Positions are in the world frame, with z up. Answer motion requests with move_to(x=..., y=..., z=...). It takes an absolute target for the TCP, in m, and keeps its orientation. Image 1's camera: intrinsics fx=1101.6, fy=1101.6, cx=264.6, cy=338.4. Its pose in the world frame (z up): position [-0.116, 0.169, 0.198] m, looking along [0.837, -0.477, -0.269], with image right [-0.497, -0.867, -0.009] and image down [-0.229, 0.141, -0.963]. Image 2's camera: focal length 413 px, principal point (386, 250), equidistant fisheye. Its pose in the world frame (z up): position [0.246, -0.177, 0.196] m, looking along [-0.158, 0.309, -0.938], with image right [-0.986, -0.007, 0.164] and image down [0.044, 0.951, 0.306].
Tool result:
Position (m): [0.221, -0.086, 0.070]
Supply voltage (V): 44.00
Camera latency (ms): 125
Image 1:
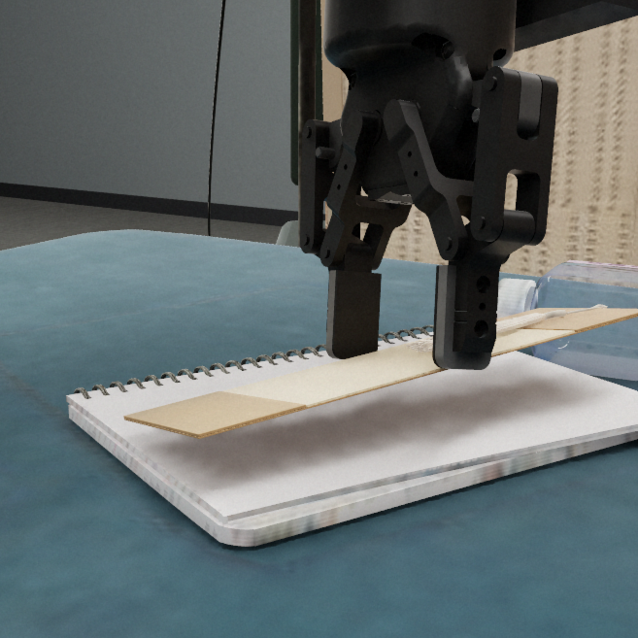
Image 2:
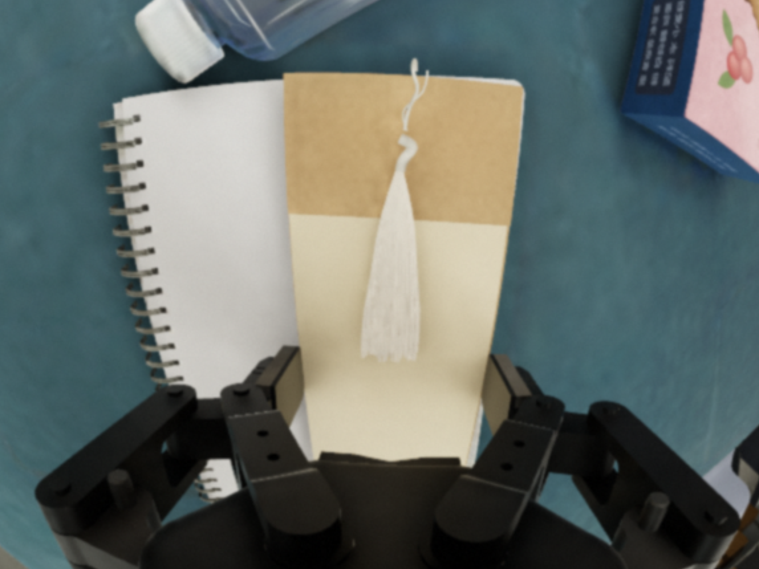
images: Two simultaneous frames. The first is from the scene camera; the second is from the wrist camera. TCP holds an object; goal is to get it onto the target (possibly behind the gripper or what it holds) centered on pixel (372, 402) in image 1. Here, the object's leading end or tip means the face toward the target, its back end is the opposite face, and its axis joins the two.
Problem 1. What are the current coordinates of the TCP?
[0.221, -0.086, 0.070]

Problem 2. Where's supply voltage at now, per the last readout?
44.00 V

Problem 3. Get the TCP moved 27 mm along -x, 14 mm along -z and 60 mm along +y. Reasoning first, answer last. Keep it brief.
Now at [0.221, -0.086, 0.070]
Move by [-0.027, 0.060, -0.014]
x: 0.221 - 0.027 = 0.194
y: -0.086 + 0.060 = -0.026
z: 0.070 - 0.014 = 0.056
Answer: move_to(x=0.194, y=-0.026, z=0.056)
